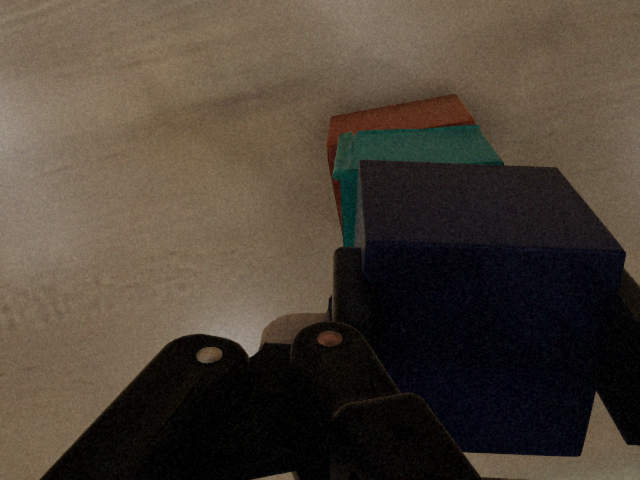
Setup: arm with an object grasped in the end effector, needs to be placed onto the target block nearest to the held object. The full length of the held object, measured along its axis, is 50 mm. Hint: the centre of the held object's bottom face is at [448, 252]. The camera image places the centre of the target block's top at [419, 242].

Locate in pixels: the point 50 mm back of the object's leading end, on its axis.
[479, 358]
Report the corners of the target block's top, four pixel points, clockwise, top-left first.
[332, 169], [505, 160], [502, 312], [341, 318]
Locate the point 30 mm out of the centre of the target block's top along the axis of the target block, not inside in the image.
[429, 286]
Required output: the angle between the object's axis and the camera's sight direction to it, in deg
27°
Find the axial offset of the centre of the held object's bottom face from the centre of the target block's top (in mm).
12.0 mm
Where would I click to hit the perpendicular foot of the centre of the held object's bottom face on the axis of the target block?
[423, 258]
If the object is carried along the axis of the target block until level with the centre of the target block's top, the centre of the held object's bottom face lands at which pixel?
[443, 236]
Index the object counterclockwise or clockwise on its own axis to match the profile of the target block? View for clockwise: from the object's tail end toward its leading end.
Counterclockwise
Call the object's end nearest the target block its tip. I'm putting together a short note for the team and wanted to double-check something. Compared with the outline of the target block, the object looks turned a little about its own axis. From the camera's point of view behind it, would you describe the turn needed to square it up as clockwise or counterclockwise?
Counterclockwise
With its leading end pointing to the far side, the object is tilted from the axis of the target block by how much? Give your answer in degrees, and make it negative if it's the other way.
-4
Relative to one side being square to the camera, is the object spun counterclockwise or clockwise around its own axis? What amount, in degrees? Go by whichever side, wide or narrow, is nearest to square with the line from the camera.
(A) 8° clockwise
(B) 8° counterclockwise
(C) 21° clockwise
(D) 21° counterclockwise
C
